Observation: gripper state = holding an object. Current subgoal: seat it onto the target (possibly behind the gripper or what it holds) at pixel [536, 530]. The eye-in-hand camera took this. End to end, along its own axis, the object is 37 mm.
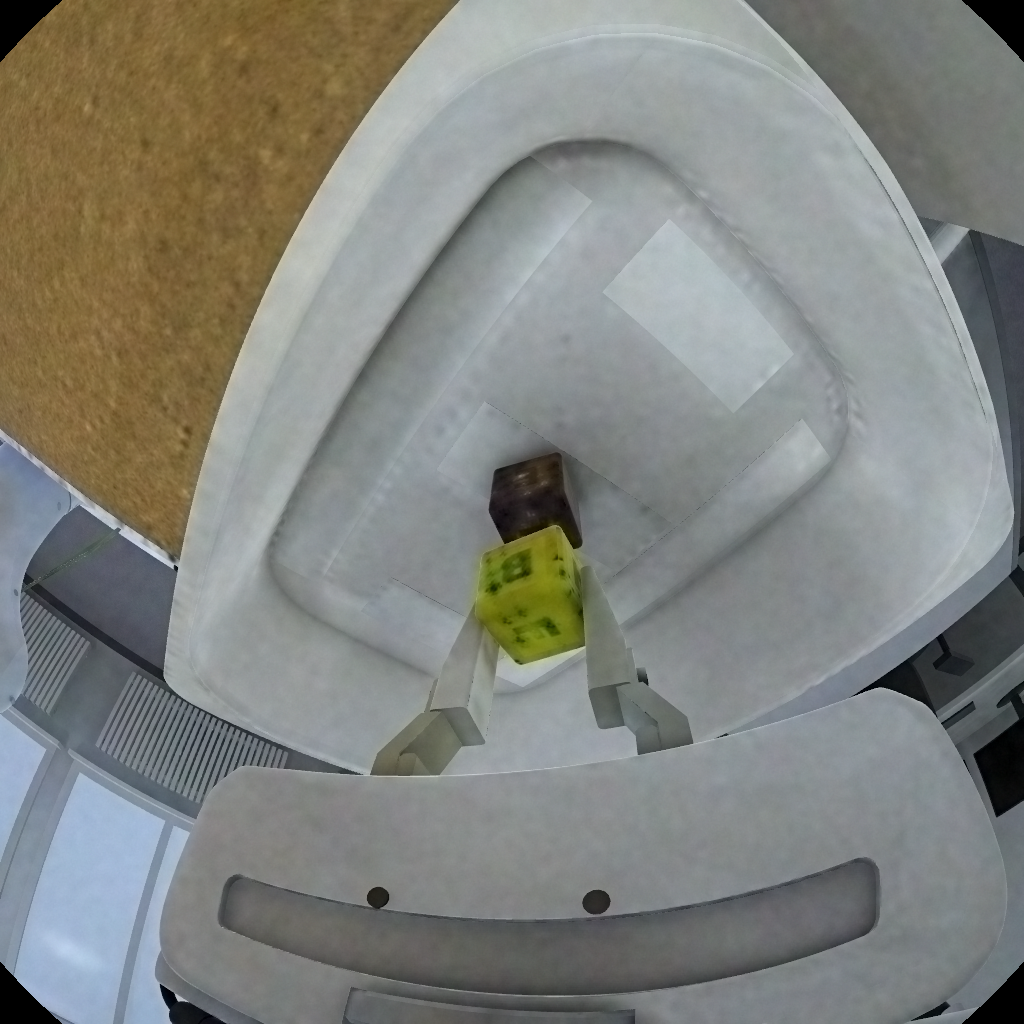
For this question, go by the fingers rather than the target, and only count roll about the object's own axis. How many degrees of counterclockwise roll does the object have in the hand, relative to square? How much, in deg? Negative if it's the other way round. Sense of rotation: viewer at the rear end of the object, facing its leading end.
11
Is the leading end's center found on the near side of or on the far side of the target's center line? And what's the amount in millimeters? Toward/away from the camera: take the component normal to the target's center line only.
0 mm
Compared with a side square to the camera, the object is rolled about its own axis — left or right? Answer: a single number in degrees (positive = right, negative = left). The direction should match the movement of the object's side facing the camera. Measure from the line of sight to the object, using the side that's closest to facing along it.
-25
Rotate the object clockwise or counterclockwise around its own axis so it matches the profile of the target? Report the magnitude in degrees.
clockwise, 8 degrees
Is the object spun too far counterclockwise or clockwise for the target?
Counterclockwise
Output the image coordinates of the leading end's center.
(537, 565)
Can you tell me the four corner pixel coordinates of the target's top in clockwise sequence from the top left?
(487, 511), (562, 491), (582, 548), (514, 565)
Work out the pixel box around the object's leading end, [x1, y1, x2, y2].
[480, 521, 591, 603]
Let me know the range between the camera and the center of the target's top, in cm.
21.9 cm
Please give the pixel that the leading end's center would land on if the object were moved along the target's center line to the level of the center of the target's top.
(537, 531)
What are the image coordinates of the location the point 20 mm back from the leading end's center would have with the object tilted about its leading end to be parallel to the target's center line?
(537, 600)
